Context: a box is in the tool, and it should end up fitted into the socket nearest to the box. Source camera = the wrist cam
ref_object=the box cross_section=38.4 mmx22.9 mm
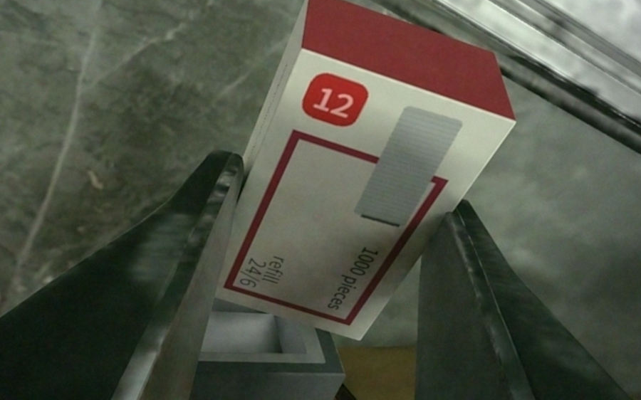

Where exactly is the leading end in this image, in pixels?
x=285, y=278
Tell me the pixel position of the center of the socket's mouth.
x=226, y=313
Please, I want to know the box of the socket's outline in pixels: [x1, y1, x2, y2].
[148, 274, 307, 354]
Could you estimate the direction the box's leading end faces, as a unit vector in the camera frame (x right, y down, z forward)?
[-0.30, 0.75, 0.59]
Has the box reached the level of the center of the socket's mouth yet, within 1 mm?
no
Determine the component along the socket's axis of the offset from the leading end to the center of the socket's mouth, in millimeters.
20.6
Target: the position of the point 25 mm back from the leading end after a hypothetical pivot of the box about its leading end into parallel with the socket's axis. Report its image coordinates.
x=320, y=198
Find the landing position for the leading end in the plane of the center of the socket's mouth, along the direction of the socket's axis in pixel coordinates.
x=261, y=334
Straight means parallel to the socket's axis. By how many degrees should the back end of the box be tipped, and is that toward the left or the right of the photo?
3°, toward the left.
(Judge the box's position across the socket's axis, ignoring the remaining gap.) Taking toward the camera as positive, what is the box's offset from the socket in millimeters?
2.0 mm
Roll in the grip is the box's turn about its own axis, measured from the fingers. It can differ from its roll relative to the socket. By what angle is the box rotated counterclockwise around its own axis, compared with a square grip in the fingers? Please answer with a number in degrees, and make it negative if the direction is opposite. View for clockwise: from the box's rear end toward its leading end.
+1
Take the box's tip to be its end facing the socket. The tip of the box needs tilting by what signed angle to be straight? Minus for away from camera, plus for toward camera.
+7°
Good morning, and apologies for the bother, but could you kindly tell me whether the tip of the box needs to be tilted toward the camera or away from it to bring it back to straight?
Toward
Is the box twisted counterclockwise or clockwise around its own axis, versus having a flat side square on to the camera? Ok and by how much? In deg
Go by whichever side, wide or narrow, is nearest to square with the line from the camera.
16° counterclockwise
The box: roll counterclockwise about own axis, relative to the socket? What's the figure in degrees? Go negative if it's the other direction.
-17
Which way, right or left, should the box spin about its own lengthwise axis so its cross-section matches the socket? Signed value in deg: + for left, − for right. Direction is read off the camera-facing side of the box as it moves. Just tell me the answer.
-17
